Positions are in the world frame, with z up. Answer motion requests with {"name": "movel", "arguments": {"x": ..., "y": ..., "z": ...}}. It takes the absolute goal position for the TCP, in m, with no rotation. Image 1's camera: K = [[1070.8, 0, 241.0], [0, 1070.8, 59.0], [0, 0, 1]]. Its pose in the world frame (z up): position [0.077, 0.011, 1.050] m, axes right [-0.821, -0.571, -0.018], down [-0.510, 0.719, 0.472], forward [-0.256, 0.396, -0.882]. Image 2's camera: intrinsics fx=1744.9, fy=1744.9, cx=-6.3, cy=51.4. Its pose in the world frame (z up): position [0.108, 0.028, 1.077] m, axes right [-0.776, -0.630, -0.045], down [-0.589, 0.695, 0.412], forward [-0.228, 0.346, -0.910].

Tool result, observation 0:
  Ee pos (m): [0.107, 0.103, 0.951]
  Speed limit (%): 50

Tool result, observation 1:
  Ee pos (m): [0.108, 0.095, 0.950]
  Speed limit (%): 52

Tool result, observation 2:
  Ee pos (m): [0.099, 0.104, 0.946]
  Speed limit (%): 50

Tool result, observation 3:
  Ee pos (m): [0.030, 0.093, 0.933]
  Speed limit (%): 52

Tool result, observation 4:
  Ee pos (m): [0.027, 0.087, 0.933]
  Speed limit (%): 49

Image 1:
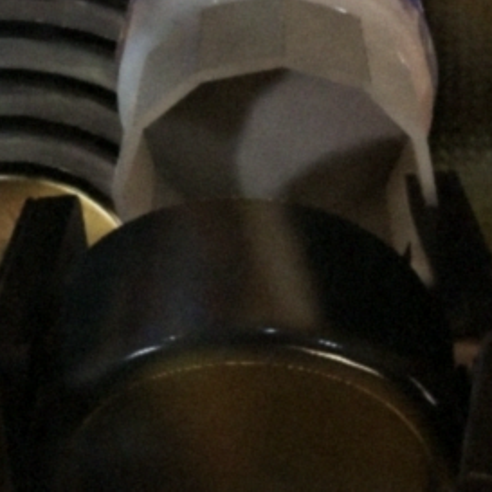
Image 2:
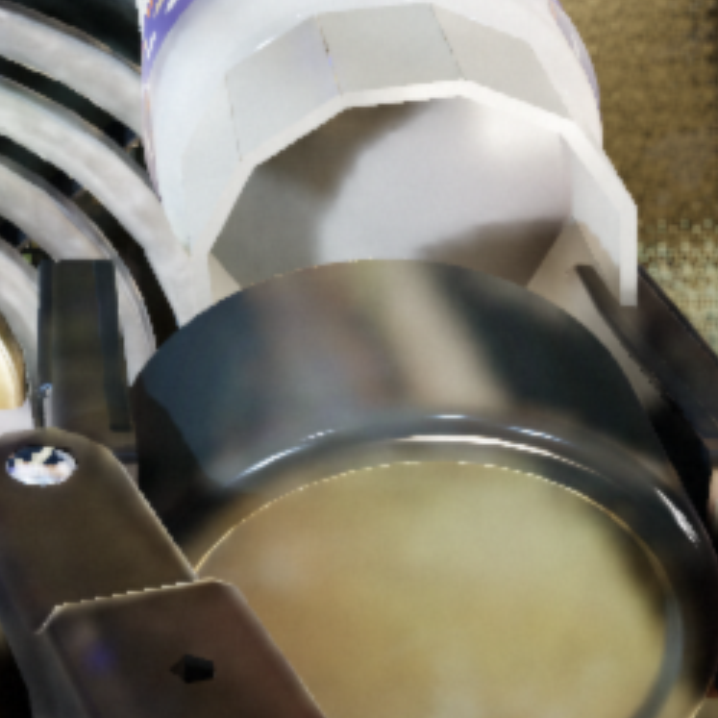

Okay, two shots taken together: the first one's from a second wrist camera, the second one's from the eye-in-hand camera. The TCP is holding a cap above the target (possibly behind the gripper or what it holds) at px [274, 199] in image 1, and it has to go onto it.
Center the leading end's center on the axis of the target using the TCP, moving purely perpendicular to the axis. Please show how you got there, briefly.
Now at [0.027, 0.087, 0.933]
Move by [0.004, -0.012, 0.000]
x: 0.027 + 0.004 = 0.031
y: 0.087 - 0.012 = 0.075
z: 0.933 + 0.000 = 0.933
So: {"name": "movel", "arguments": {"x": 0.031, "y": 0.075, "z": 0.933}}
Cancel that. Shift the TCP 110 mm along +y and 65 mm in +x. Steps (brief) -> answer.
Now at [0.027, 0.087, 0.933]
Move by [0.065, 0.110, 0.000]
x: 0.027 + 0.065 = 0.092
y: 0.087 + 0.110 = 0.197
z: 0.933 + 0.000 = 0.933
So: {"name": "movel", "arguments": {"x": 0.092, "y": 0.197, "z": 0.933}}
